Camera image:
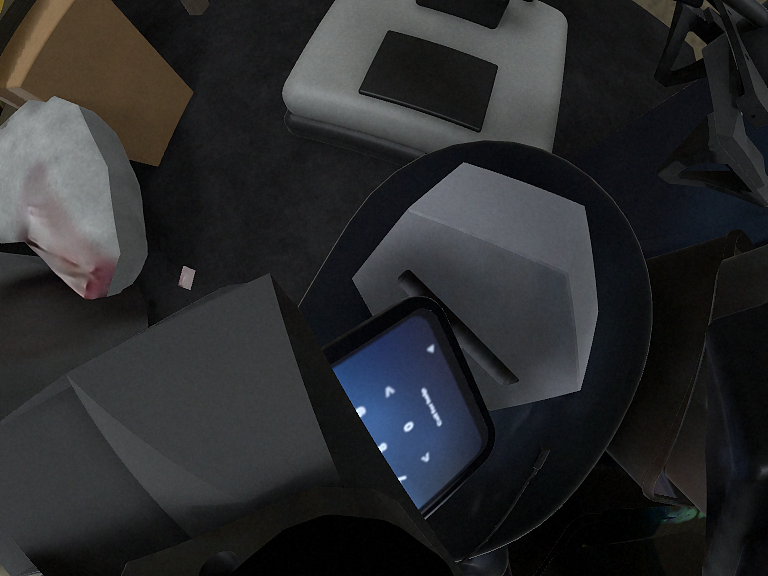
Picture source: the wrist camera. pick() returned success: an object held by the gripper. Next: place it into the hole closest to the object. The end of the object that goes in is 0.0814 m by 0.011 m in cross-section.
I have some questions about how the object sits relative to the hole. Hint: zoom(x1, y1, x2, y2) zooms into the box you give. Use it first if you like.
zoom(290, 196, 670, 576)
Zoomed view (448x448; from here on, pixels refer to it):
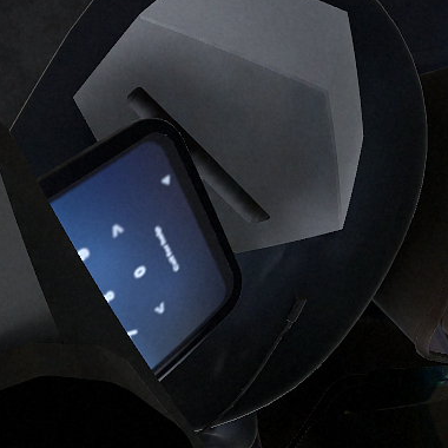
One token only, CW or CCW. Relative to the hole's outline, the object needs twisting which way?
CCW
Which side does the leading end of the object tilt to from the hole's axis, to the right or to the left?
Right
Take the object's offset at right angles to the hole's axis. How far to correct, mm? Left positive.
11.9 mm
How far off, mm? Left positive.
-11.9 mm
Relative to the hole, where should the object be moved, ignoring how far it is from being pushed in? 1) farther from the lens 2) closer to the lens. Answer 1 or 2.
1
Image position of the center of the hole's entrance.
(200, 161)
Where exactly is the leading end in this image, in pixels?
(207, 207)
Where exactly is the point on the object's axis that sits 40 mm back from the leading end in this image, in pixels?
(123, 277)
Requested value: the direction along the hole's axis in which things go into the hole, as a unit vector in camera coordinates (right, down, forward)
[0.56, -0.59, 0.58]
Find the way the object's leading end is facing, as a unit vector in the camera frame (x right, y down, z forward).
[0.76, -0.43, 0.49]
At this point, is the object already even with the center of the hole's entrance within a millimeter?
No
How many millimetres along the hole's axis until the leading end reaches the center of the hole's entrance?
29.8 mm
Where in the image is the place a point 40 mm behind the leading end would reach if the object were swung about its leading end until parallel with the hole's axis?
(149, 300)
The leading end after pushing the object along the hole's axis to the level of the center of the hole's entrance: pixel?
(238, 152)
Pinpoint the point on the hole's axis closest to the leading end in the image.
(167, 211)
